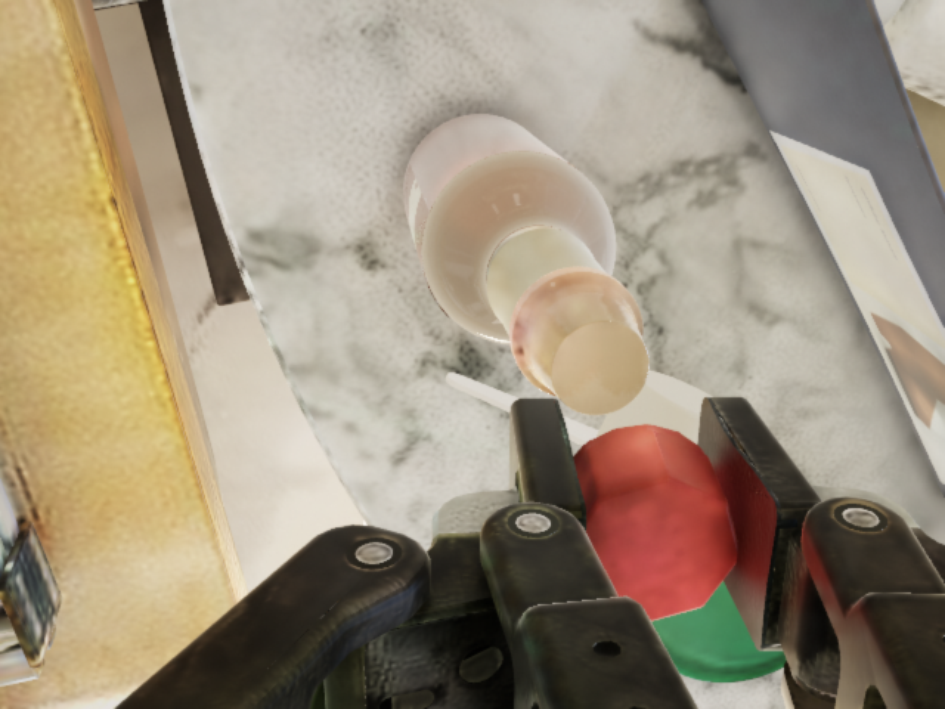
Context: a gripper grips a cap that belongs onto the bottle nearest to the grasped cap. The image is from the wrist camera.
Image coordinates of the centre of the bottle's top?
[600, 369]

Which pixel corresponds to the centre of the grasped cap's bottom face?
[634, 495]

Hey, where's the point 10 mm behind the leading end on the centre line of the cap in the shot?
[646, 535]

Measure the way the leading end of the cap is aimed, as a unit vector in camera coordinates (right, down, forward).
[-0.04, -0.45, 0.89]

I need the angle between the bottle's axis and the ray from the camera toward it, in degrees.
24

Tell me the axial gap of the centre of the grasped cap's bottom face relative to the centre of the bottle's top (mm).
35

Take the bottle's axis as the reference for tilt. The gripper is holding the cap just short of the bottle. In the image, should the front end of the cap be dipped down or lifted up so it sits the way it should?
down

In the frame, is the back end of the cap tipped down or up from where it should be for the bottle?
down

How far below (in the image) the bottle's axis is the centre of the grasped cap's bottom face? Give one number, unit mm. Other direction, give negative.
7

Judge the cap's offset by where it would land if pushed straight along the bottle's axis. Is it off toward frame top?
No

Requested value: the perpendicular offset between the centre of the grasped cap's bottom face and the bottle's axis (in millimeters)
8
